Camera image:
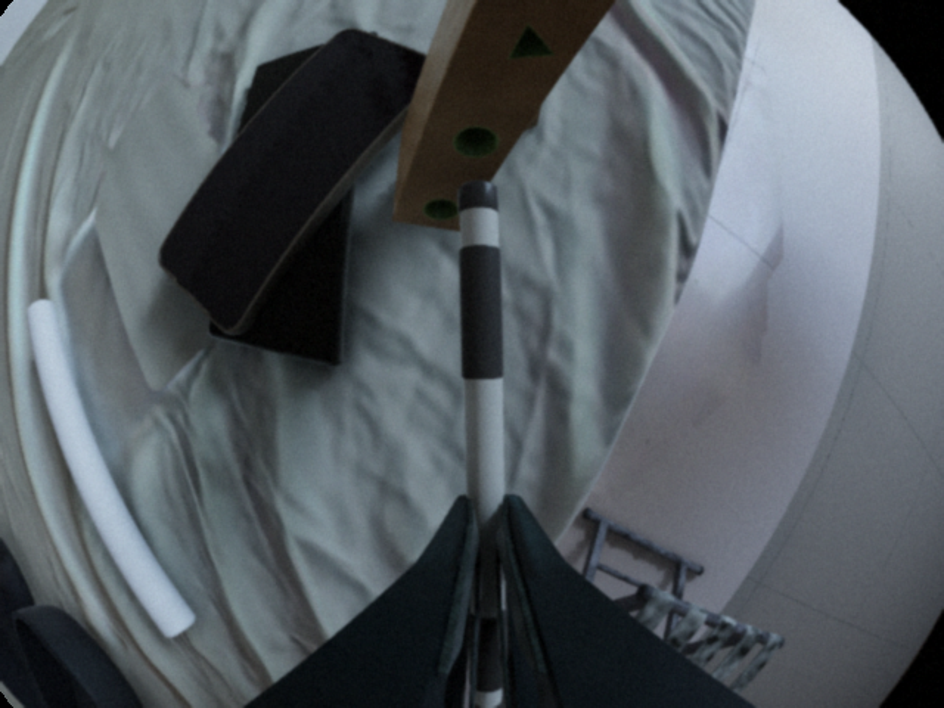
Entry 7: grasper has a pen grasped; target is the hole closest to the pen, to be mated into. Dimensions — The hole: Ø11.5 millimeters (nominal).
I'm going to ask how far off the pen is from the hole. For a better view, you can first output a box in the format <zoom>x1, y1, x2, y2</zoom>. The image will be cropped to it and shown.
<zoom>340, 120, 630, 410</zoom>
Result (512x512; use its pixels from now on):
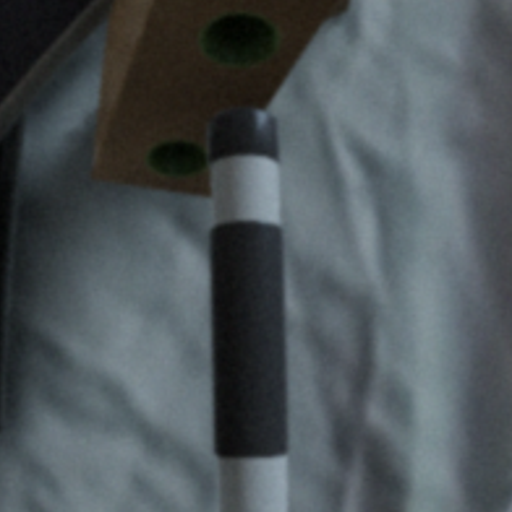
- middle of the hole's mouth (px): (239, 40)
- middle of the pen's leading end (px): (242, 118)
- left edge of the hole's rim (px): (201, 42)
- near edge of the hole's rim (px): (238, 13)
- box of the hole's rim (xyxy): [202, 13, 276, 65]
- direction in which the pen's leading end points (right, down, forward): [-0.02, -1.00, -0.01]
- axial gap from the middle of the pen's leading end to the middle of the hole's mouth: 15.5 mm
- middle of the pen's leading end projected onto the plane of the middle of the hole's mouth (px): (240, 43)
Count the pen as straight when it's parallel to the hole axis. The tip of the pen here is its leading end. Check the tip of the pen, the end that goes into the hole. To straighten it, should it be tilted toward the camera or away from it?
Away from it
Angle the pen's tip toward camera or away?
away
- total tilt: 16°
